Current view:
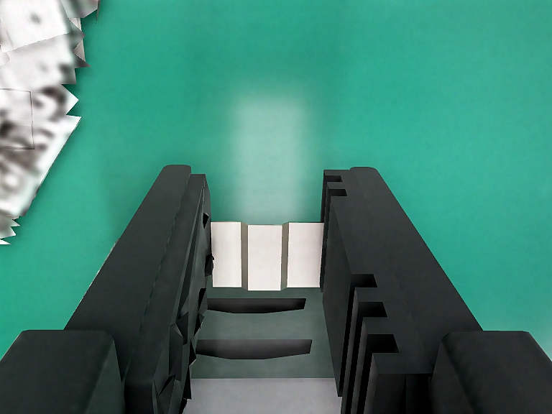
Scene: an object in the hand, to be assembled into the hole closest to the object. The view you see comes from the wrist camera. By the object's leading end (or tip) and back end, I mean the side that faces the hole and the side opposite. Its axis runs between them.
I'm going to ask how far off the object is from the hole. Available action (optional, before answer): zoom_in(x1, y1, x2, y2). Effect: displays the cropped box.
zoom_in(120, 114, 420, 414)
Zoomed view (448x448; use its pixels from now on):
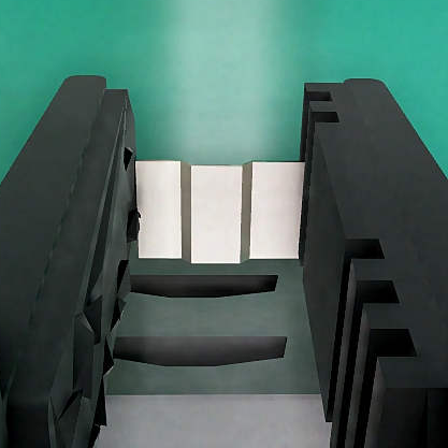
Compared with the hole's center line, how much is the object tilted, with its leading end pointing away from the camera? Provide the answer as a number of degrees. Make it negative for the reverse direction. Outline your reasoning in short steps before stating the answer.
If it were straight, the object would be seen about 58° from end-on
It's seen about 59° from end-on
Its back end leans 59 - 58 = 1° farther from the camera, so its leading end points closer to the camera
=> -1
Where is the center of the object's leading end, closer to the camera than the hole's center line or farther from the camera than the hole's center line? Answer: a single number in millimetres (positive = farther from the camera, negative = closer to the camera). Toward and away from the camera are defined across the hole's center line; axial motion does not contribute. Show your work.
Leading end at (223, 255), hole at (198, 351)
Gap along the axis ≈ 12.0 mm
Pushed straight in, it lands at (221, 354)
Its miss has a component of 3.4 px closer to the camera
Scale that way ≈ 6.39 px/mm
Offset = 3.4 / 6.39 = 0.5 mm
=> -0.5
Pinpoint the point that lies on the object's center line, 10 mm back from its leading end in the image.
(224, 161)
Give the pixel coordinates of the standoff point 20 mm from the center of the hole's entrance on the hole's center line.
(198, 178)
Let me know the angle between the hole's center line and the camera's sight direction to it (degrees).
51°
